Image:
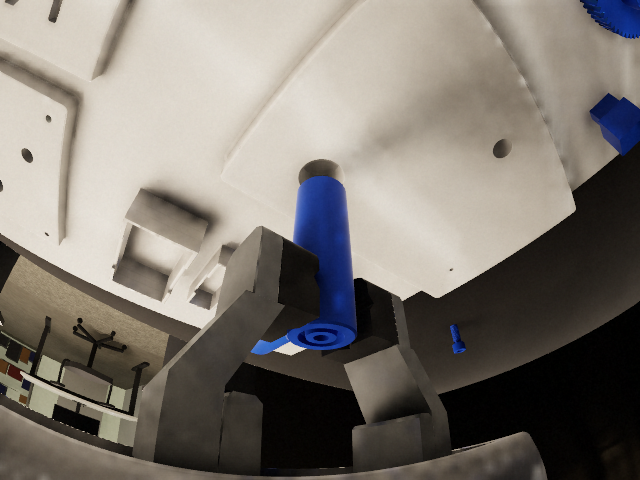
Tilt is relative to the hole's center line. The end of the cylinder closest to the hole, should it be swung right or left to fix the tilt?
It should be swung left.

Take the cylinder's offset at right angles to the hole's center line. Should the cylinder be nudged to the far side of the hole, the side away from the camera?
Yes

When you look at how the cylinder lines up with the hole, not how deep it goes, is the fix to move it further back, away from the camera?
Yes

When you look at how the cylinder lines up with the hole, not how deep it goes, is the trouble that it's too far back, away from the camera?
No
